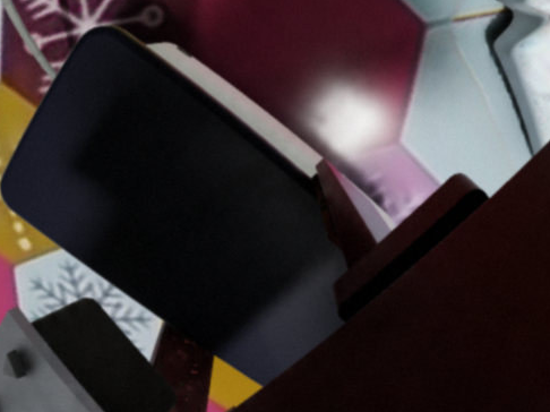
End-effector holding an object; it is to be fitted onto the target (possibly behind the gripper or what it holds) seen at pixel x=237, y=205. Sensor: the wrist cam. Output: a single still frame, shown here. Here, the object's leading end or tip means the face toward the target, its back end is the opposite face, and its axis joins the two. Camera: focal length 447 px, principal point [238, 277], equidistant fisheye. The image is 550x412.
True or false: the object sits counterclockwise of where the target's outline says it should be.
False.

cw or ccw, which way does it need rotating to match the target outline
ccw

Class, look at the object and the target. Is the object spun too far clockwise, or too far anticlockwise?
clockwise

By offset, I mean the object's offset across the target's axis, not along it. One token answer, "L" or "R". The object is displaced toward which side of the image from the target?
L

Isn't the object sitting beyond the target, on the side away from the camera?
No

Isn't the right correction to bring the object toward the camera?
No

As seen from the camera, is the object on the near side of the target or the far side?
near

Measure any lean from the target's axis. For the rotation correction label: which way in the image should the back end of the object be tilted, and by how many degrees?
Left, 2°
